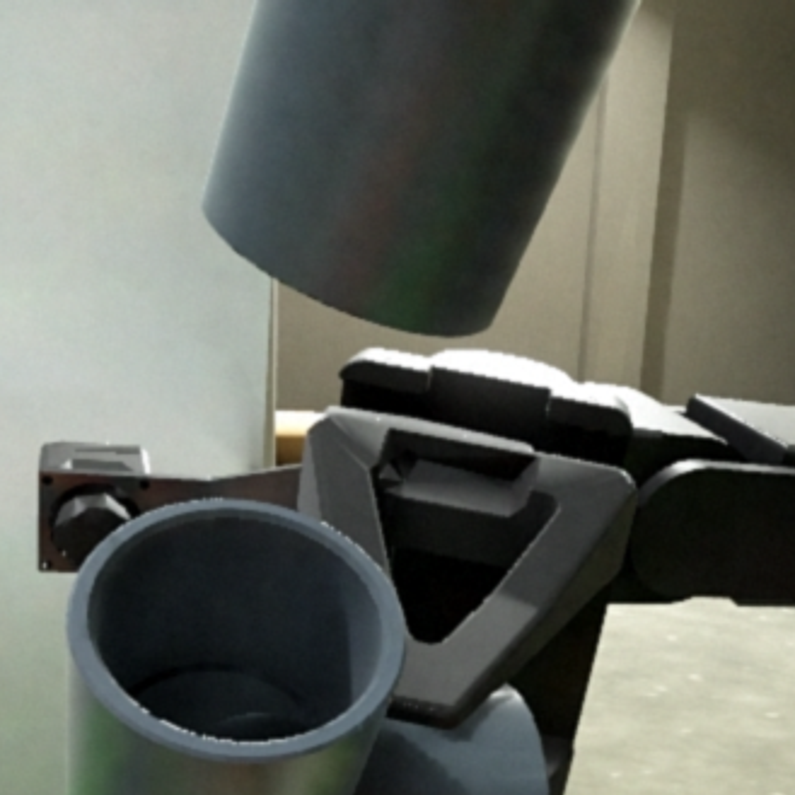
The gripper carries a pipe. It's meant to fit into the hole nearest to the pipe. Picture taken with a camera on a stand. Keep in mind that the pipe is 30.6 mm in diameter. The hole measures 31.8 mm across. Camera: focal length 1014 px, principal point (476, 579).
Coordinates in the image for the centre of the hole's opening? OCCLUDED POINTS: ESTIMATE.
(245, 615)

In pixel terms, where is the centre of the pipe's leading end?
(353, 257)

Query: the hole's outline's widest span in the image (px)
298

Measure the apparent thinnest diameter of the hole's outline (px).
227

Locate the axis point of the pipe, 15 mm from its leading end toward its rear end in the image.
(408, 108)

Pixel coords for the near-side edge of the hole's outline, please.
(217, 737)

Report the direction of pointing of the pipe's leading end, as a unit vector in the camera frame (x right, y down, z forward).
[-0.40, 0.76, 0.52]

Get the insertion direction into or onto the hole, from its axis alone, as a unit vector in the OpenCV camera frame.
[-0.29, 0.65, 0.71]

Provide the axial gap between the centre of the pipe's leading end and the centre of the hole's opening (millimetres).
37

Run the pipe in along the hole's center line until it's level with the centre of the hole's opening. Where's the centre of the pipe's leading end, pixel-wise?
(293, 514)

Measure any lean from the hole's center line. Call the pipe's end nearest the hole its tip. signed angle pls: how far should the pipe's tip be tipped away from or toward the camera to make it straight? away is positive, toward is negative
+12.2°

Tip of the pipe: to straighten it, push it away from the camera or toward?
Away

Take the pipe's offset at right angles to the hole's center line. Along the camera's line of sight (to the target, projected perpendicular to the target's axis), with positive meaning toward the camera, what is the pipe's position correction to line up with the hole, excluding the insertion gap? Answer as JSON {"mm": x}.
{"mm": 18}

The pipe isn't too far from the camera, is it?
Yes, it is.

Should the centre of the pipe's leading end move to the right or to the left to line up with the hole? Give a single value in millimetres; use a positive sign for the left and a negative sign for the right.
3

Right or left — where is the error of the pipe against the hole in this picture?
Right

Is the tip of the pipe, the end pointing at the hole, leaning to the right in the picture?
No

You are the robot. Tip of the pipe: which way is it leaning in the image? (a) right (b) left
b

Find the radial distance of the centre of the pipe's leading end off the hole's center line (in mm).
18
